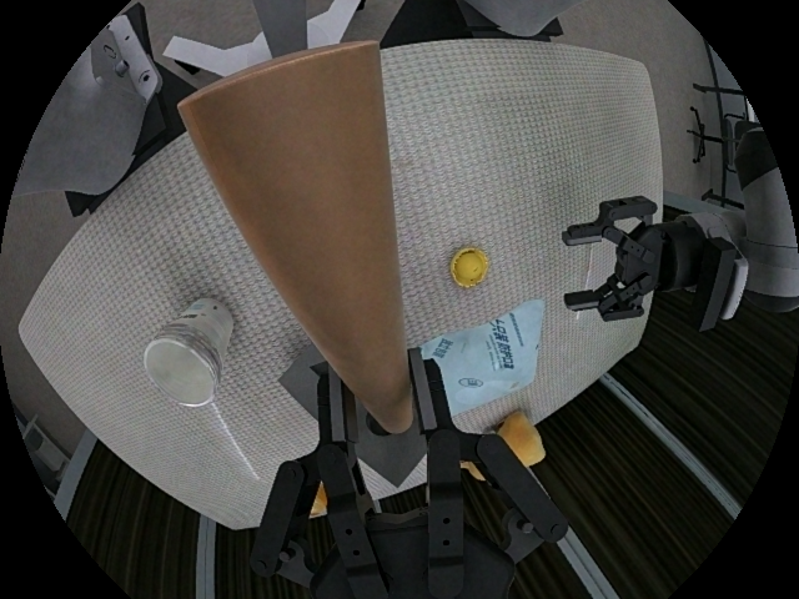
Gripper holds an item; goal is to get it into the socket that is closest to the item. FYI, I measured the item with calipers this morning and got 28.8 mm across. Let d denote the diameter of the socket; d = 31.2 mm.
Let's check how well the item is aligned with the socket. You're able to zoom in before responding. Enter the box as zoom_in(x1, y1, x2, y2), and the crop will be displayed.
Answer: zoom_in(350, 360, 480, 490)
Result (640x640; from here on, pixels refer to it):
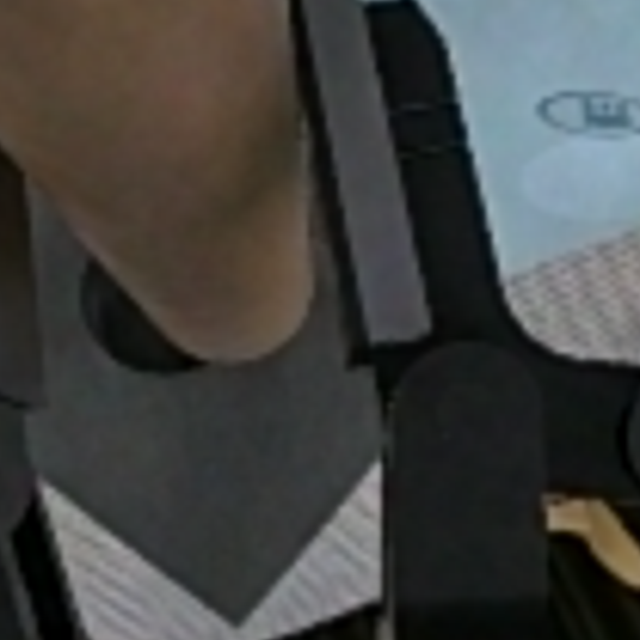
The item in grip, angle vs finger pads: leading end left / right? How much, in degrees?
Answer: 0°
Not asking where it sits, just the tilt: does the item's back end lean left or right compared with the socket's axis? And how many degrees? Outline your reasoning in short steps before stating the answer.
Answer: Leading end at (229, 284)
50 mm back along its center line: (205, 230)
If it were straight, that would be at (206, 231)
The difference has a component of 0.6 px left
At about 7.08 px/mm, that's 0.6 / 7.08 = 0.1 mm
Its back end leans asin(0.1 / 50) = 0° that way
So: 0°
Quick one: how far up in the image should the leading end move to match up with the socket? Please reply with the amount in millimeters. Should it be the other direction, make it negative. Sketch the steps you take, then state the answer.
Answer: Leading end at (229, 284), socket at (163, 294)
Gap along the axis ≈ 12.3 mm
Pushed straight in, it lands at (234, 295)
Its miss has a component of 0.8 px down in the image
Scale that way ≈ 5.17 px/mm
Offset = 0.8 / 5.17 = 0.2 mm
So: 0.2
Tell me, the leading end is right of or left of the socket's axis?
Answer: Right
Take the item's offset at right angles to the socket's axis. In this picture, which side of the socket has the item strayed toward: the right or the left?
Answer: It has strayed toward the right.
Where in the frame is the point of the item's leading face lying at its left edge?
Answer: (148, 284)
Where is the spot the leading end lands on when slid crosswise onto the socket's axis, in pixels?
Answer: (156, 283)
